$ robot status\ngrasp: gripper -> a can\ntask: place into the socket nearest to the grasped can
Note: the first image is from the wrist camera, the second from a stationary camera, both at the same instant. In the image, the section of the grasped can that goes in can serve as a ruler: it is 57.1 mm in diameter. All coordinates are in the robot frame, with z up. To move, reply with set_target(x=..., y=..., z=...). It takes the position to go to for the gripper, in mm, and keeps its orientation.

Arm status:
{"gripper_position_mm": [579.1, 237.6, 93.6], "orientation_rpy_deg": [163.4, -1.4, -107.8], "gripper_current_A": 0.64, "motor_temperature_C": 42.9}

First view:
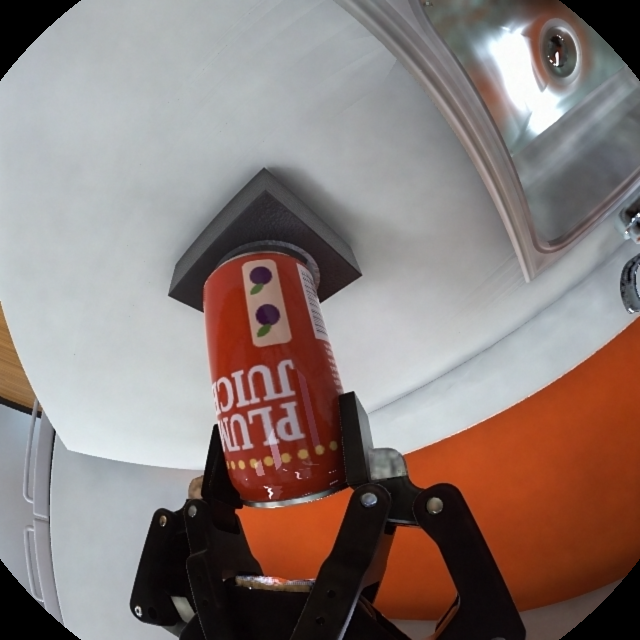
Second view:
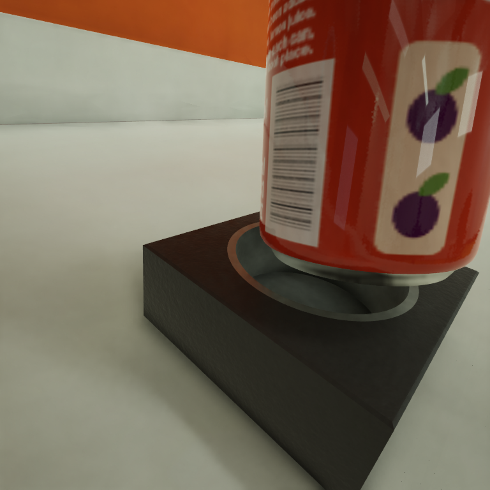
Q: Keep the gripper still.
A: set_target(x=579.1, y=237.6, z=93.6)
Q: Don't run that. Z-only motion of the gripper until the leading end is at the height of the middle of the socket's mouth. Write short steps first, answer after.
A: Now at [579.1, 237.6, 93.6]
Move by [0.0, 0.0, -9.1]
x: 579.1 + 0.0 = 579.1
y: 237.6 + 0.0 = 237.6
z: 93.6 - 9.1 = 84.5
So: set_target(x=579.1, y=237.6, z=84.5)
